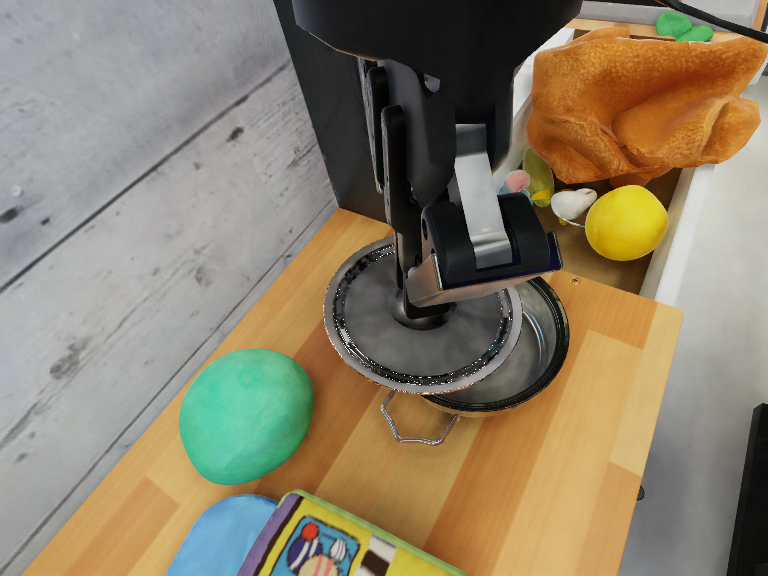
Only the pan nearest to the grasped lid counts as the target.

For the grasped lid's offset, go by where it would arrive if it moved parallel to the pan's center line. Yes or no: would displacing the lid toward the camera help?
No
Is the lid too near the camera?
Yes
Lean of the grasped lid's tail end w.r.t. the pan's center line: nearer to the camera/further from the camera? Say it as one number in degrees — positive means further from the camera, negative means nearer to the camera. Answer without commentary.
+3
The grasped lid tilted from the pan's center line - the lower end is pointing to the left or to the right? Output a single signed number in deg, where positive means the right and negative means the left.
-6
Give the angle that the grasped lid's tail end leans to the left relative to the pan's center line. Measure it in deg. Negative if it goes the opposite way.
-6
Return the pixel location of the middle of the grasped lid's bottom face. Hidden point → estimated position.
(421, 306)
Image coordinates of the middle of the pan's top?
(471, 321)
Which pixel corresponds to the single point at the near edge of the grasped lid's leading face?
(421, 384)
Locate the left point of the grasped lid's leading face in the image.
(337, 304)
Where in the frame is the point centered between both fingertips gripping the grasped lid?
(424, 295)
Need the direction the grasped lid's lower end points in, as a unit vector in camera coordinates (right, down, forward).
[0.03, 0.62, 0.78]
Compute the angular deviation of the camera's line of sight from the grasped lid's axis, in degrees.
36°
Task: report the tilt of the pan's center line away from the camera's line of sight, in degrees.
31°
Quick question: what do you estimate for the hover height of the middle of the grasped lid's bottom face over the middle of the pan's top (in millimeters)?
19.5 mm
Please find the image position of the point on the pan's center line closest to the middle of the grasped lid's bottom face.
(472, 302)
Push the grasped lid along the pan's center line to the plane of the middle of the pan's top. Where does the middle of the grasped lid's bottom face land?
(423, 325)
